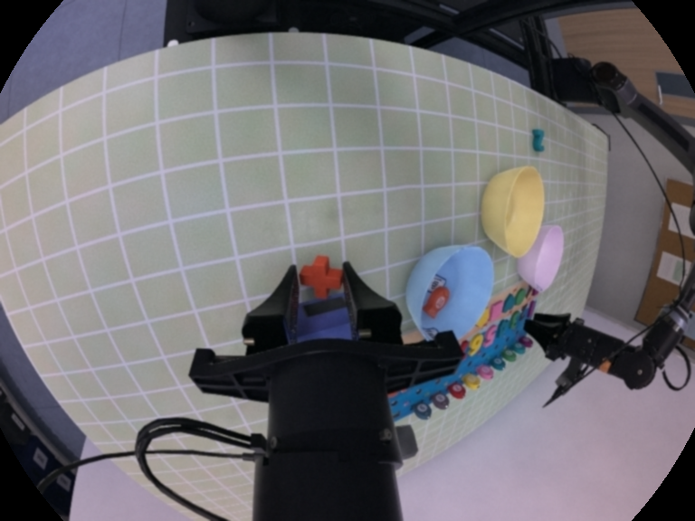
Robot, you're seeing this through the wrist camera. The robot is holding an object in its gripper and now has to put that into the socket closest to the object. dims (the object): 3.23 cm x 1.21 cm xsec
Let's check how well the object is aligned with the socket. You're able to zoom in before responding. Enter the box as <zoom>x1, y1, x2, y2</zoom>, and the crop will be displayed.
<zoom>280, 240, 380, 340</zoom>
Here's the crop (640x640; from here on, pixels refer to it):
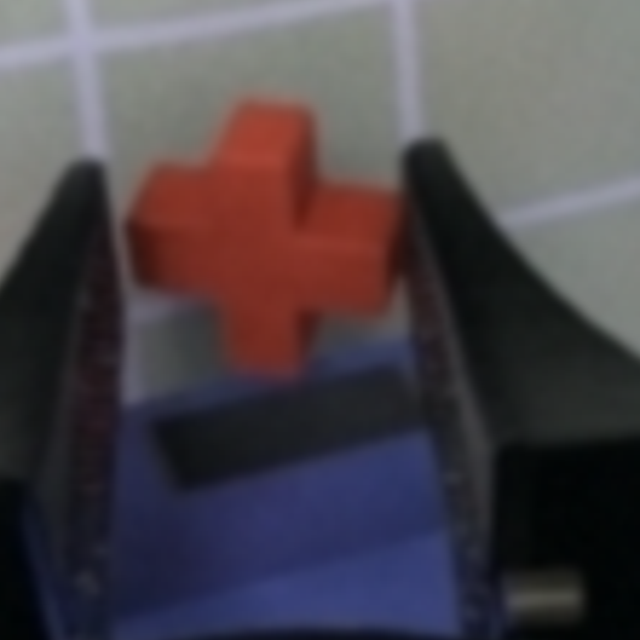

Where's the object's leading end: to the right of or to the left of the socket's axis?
Left

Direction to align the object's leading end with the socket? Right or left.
Right

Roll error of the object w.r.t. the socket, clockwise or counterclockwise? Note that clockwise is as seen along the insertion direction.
Clockwise

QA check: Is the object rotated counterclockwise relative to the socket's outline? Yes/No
No

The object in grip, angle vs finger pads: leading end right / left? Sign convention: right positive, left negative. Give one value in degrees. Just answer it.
0

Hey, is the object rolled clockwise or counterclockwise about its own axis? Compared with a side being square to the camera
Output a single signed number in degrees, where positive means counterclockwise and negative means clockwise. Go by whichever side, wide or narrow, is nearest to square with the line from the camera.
-18

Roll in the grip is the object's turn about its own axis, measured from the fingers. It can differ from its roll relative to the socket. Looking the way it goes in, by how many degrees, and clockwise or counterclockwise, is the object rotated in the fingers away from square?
It's rotated 17° clockwise away from square.

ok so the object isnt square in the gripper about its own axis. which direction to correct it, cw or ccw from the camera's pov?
ccw

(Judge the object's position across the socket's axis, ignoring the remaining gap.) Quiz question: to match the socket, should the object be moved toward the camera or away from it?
Toward it

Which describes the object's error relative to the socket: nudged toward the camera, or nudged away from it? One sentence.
It's nudged away from the camera.
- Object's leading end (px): [276, 345]
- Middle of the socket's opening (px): [291, 424]
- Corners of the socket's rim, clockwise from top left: [149, 421], [392, 361], [434, 426], [181, 492]
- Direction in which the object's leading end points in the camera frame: [0.00, 0.82, 0.58]
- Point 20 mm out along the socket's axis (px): [293, 302]
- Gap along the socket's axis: 7.4 mm
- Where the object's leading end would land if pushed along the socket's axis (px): [276, 388]
